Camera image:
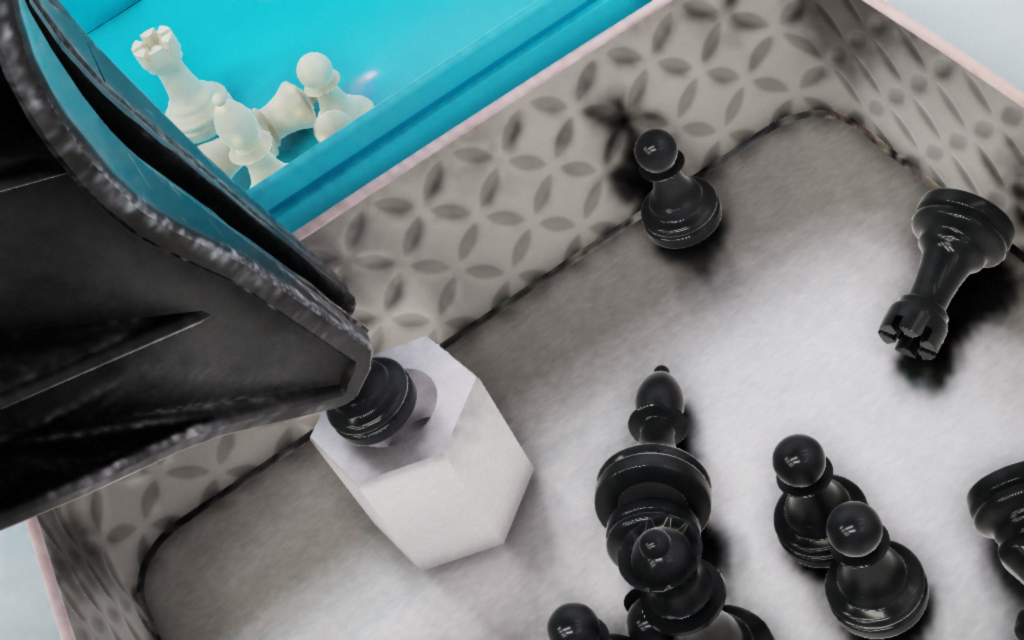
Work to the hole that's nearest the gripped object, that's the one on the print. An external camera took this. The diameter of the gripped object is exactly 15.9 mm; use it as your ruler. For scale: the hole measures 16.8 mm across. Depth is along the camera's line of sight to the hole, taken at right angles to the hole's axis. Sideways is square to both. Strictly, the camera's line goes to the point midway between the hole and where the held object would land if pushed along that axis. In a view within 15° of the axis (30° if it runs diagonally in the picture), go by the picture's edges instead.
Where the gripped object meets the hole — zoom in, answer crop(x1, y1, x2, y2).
crop(260, 340, 460, 540)
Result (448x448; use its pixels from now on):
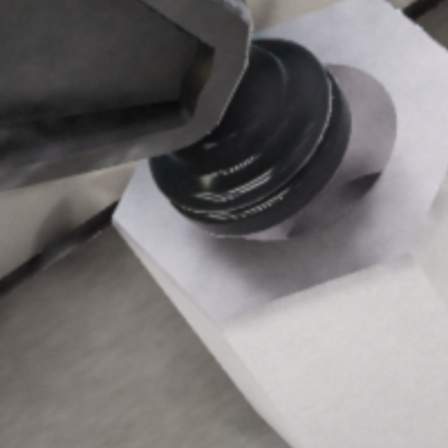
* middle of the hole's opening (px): (296, 150)
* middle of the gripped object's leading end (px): (264, 153)
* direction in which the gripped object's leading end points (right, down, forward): [0.42, 0.59, 0.69]
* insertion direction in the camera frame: [0.35, 0.62, 0.71]
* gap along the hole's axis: 1.6 mm
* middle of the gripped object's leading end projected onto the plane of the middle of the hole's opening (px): (273, 165)

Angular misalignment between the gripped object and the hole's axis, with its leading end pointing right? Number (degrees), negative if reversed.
4

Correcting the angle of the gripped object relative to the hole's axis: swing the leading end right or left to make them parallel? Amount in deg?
left, 4°
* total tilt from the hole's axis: 5°
